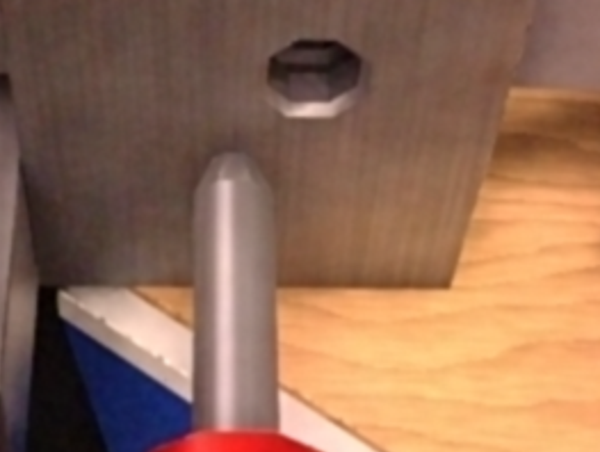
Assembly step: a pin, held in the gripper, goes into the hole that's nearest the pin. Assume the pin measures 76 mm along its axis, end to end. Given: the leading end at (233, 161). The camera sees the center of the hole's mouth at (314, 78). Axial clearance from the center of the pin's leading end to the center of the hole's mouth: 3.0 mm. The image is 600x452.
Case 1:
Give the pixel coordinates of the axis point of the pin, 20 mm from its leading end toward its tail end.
(234, 334)
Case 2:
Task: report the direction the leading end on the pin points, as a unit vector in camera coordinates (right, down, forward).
[-0.02, -0.86, 0.51]
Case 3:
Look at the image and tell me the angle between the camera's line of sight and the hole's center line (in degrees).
48
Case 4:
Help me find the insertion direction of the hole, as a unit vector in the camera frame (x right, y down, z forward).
[-0.02, -0.82, 0.57]
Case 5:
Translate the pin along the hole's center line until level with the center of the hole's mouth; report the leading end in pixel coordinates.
(232, 139)
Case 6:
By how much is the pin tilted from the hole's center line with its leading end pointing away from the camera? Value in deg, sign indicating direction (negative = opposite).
-4
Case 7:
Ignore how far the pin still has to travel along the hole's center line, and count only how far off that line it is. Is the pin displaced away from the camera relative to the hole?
Yes
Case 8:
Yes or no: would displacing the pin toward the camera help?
Yes
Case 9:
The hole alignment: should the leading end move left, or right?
right
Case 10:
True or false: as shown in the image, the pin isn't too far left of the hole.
False
